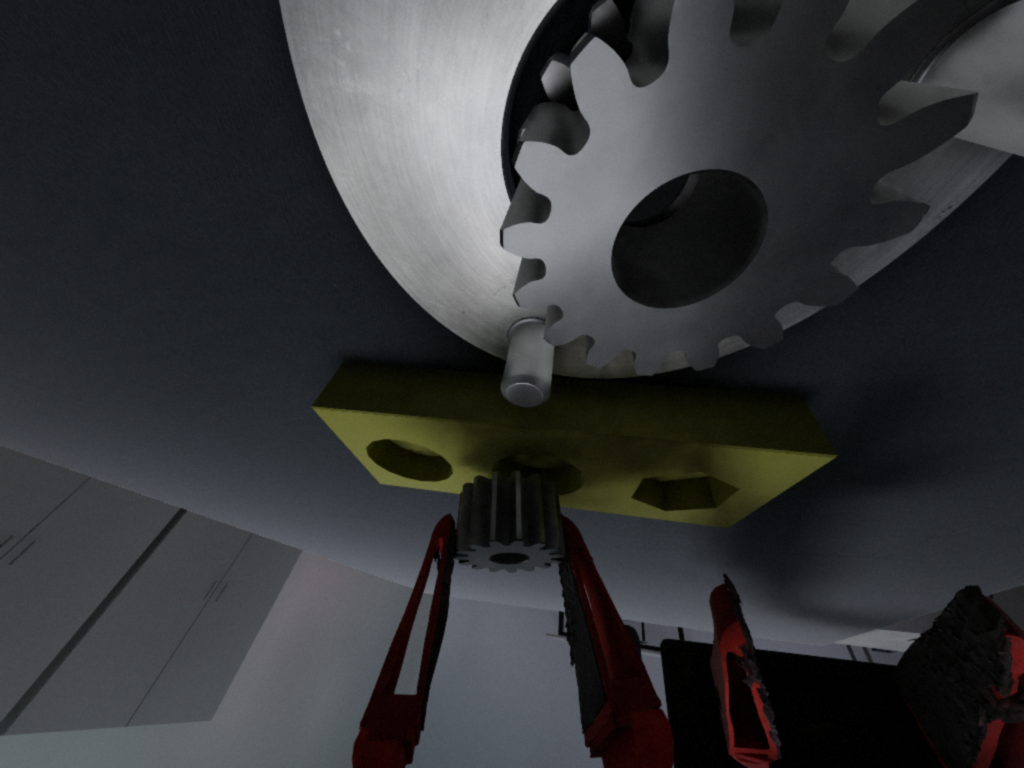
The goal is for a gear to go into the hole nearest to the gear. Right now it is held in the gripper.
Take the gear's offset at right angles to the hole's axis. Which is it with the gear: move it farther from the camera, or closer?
Move it farther from the camera, 3.4 mm.
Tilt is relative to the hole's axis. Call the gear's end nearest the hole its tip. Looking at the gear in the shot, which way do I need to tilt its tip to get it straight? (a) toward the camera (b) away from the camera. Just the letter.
a
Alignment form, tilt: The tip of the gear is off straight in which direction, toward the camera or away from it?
The tip is off straight by 3° away from the camera.
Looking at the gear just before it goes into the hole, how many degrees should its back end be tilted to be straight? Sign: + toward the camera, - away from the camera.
-3°
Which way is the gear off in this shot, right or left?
It's off to the left.
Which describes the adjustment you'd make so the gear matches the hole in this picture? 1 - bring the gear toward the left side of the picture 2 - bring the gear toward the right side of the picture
2
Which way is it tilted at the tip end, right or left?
left
